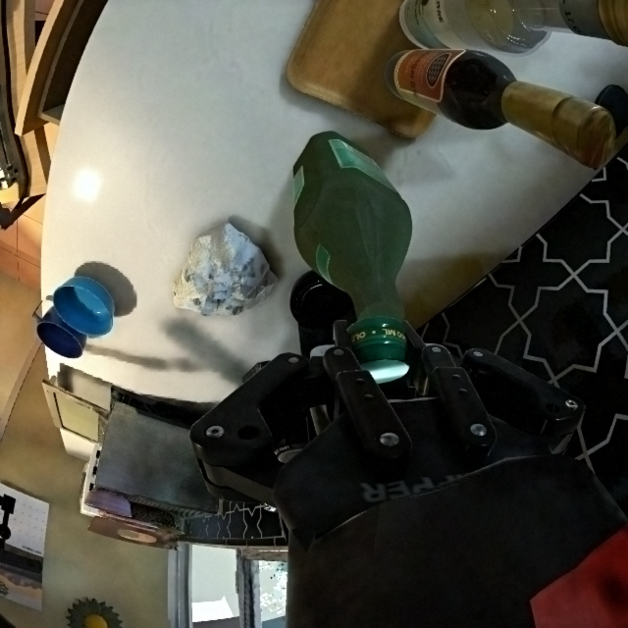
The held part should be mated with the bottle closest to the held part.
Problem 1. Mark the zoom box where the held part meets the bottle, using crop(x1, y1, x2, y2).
crop(310, 270, 430, 390)
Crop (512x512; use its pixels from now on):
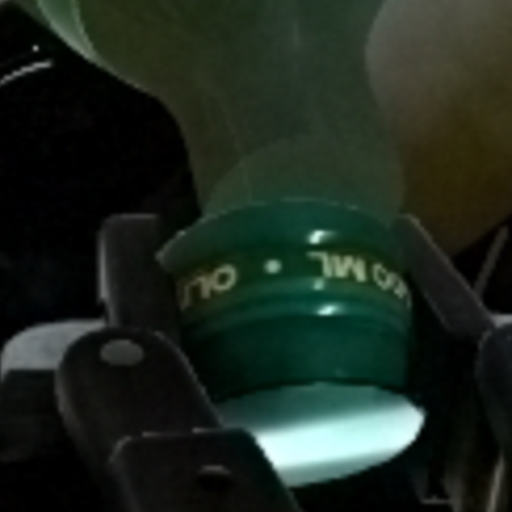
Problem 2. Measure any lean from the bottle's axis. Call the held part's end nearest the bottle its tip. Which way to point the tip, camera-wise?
Away from the camera.
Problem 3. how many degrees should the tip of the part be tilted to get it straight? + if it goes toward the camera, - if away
-8°
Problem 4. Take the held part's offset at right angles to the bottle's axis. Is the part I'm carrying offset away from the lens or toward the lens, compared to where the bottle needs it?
It's offset away from the lens.
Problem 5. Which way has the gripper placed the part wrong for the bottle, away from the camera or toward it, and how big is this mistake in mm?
Away from the camera, 3.6 mm.
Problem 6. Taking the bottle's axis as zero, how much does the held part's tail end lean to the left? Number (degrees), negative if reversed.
6
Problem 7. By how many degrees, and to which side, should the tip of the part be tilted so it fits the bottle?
6° to the left
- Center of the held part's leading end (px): [275, 264]
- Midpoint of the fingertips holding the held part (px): [253, 283]
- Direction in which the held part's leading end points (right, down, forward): [0.00, -0.82, 0.57]
